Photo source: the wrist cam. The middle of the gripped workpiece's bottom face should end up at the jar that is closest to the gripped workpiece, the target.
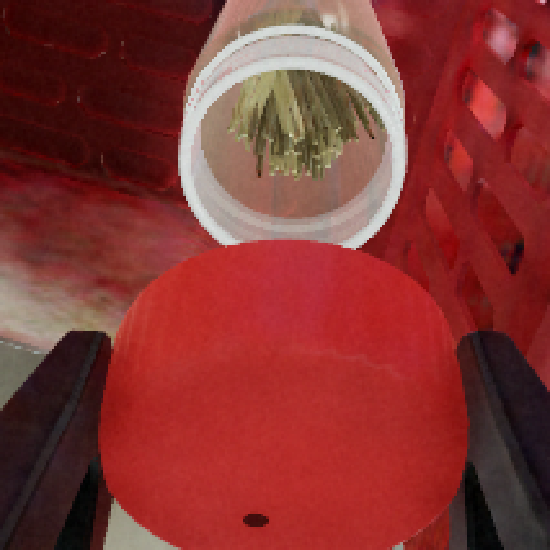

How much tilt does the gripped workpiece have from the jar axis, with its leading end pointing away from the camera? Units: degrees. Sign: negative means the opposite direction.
-9
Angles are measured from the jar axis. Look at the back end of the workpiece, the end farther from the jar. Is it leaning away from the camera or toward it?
Away
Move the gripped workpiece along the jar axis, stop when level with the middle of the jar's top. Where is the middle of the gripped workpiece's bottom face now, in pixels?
(290, 259)
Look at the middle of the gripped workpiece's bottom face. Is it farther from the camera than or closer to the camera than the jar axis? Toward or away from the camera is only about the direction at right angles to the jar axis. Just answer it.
farther
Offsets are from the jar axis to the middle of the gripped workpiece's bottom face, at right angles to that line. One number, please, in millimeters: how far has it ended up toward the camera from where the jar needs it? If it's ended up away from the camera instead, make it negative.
-15.7 mm
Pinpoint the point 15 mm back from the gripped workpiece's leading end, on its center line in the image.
(282, 466)
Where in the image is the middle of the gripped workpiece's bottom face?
(284, 375)
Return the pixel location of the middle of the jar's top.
(291, 167)
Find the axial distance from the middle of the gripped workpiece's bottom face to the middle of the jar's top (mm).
32.0 mm
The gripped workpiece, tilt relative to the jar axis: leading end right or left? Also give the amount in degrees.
left, 1°
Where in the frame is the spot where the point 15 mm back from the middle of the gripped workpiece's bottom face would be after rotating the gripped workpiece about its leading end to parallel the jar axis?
(280, 451)
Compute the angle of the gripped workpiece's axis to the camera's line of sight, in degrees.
44°
